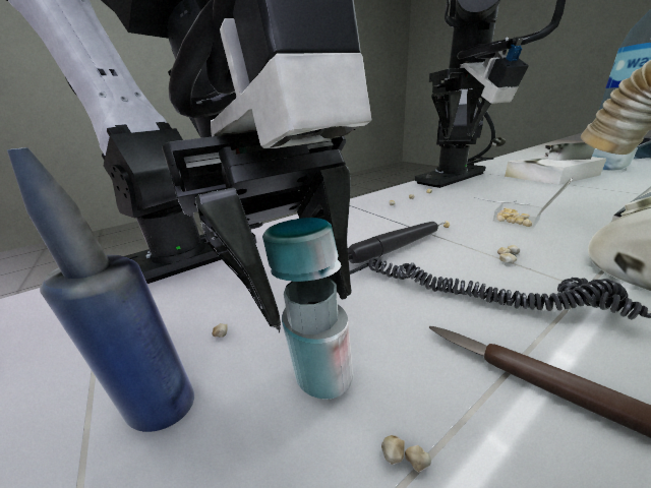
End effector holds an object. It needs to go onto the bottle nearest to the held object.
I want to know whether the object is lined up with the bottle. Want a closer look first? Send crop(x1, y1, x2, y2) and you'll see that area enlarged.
crop(230, 220, 370, 360)
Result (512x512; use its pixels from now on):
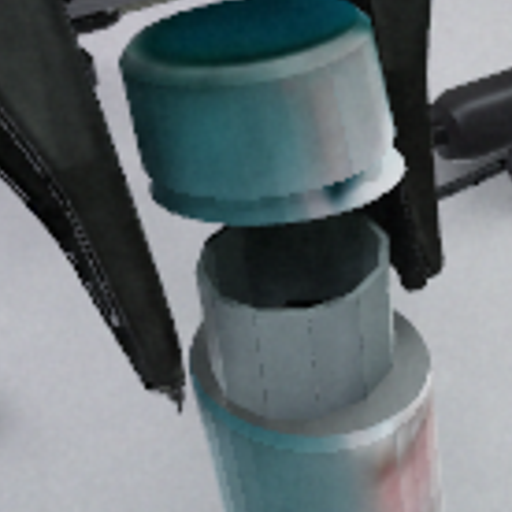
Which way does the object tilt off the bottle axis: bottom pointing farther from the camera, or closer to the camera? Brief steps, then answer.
If it were straight, the object would be seen about 59° from end-on
It's seen about 69° from end-on
Its back end leans 69 - 59 = 10° farther from the camera, so its bottom points closer to the camera
Answer: closer
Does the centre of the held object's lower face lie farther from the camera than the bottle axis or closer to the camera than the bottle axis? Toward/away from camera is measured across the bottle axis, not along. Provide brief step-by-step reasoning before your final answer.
Bottom at (274, 171), bottle at (292, 253)
Gap along the axis ≈ 12.8 mm
Pushed straight on, it lands at (282, 238)
Its miss has a component of 16.2 px farther from the camera
Scale that way ≈ 3.6 px/mm
Offset = 16.2 / 3.6 = 4.5 mm
Answer: farther
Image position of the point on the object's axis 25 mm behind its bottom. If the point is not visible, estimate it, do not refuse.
(249, 17)
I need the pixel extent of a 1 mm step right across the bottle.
6.3
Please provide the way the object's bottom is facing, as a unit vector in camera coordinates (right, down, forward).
[0.13, 0.95, 0.30]
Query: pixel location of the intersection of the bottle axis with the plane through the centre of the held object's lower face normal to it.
(284, 185)
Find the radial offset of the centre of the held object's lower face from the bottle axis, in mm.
4.7 mm
